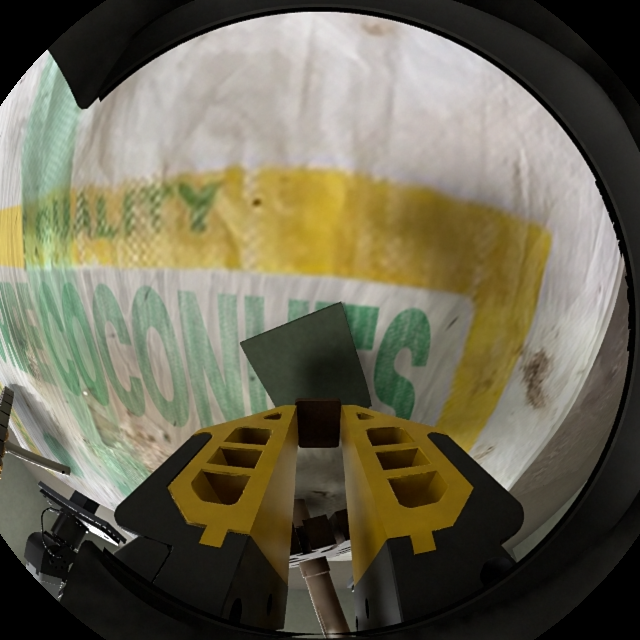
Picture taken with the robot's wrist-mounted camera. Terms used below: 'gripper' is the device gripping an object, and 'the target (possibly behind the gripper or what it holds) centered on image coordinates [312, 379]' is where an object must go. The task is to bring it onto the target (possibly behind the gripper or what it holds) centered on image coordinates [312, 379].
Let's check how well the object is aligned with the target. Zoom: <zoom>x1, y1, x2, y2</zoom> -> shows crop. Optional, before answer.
<zoom>210, 250, 440, 480</zoom>
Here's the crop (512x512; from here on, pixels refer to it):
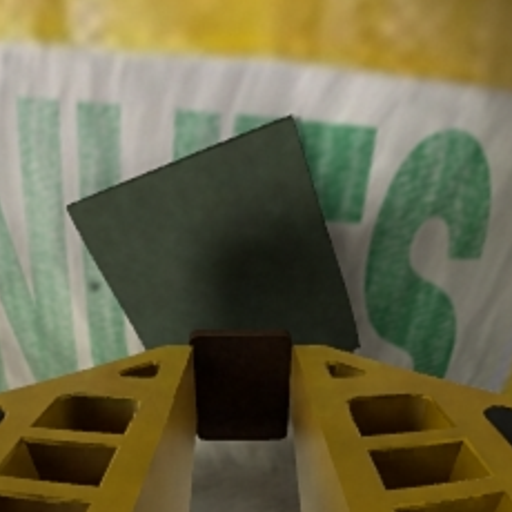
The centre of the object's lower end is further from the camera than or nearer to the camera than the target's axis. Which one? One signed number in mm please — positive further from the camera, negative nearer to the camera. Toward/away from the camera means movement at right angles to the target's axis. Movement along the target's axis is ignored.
1.9
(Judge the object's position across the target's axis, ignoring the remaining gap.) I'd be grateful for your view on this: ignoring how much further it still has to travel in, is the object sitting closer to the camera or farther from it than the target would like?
farther
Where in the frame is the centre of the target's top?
x=227, y=288
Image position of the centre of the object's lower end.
x=241, y=385
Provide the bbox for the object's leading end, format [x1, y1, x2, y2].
[188, 327, 291, 433]
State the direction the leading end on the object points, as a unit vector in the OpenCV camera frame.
[0.00, -0.33, 0.94]
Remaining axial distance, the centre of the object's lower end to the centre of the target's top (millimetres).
26.0 mm
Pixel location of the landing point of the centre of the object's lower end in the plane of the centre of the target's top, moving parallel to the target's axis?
x=241, y=296
